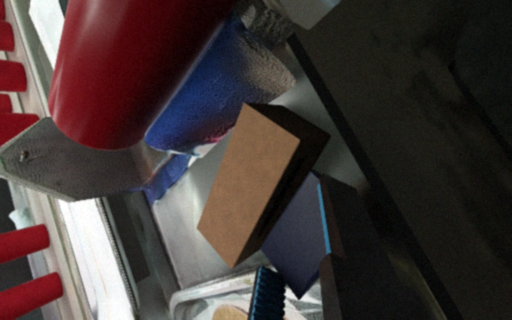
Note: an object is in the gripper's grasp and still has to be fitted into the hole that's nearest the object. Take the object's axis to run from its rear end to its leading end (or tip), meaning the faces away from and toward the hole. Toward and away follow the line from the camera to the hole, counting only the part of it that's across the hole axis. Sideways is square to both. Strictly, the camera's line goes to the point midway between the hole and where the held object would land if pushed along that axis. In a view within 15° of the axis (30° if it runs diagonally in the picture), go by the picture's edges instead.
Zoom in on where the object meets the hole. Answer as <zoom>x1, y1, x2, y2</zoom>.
<zoom>200, 130, 370, 300</zoom>
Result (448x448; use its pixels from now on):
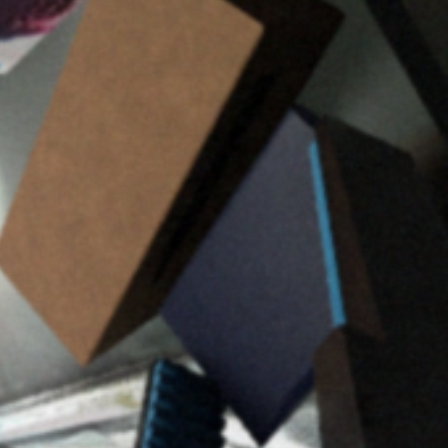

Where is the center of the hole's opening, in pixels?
(204, 190)

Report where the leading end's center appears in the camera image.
(219, 218)

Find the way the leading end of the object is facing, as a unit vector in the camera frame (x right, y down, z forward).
[-0.59, -0.61, 0.53]

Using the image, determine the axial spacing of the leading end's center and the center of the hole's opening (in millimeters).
8.7 mm

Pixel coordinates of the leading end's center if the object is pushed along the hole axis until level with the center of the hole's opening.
(190, 192)

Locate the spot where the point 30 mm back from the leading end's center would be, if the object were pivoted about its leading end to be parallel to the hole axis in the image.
(334, 319)

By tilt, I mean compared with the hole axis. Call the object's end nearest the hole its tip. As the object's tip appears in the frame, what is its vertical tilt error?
Tip tilted up

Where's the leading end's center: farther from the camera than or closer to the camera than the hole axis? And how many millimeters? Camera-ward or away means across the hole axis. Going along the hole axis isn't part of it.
closer, 7.7 mm

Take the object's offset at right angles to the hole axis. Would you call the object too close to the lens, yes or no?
Yes

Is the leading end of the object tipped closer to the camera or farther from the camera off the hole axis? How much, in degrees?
farther, 5°

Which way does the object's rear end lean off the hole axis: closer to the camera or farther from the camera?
closer
